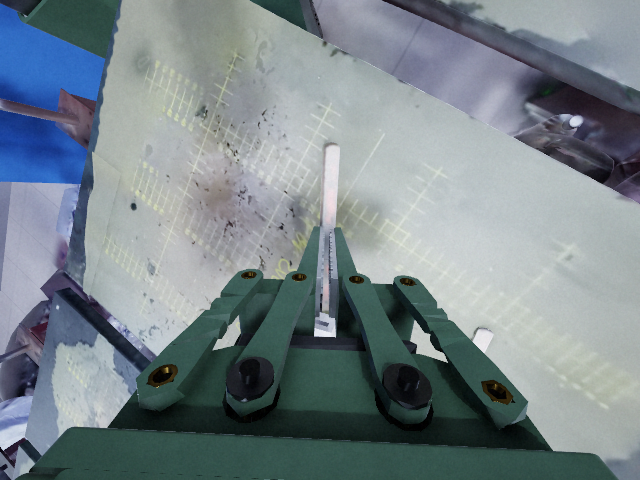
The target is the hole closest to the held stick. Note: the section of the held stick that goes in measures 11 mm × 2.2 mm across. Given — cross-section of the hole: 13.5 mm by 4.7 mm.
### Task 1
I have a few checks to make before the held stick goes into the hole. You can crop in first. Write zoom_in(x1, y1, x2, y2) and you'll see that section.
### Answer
zoom_in(250, 260, 350, 360)
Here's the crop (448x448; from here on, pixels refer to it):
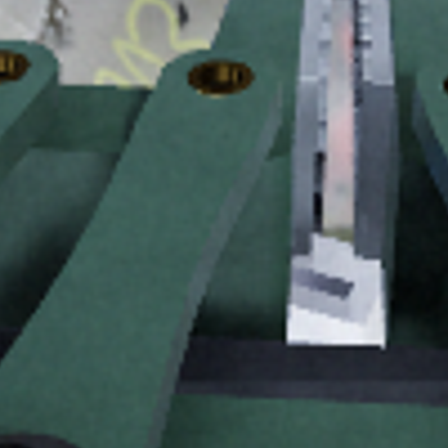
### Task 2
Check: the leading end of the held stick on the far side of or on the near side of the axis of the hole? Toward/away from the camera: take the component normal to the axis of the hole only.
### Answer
near side
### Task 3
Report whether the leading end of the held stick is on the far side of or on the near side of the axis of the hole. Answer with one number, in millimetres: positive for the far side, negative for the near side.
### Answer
-4.4
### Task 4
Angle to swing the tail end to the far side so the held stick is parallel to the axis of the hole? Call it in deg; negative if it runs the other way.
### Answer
-1.1
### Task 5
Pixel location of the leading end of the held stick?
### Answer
(328, 227)
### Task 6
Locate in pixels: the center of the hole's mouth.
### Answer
(317, 281)
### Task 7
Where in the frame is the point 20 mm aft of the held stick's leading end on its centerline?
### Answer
(333, 132)
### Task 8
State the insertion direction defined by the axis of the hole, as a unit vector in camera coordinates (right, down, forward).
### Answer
[-0.02, 0.92, 0.40]
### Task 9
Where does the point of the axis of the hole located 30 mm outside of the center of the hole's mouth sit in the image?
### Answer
(321, 148)
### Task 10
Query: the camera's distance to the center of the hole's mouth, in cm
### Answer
22.0 cm
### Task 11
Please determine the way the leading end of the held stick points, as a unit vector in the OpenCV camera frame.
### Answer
[-0.03, 0.92, 0.38]
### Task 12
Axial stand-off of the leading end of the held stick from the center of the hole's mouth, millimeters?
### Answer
16.4 mm
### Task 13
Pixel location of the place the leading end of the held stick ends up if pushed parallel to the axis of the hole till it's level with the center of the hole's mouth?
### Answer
(326, 298)
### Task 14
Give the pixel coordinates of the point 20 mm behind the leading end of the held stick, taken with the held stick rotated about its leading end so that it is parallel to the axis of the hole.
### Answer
(332, 133)
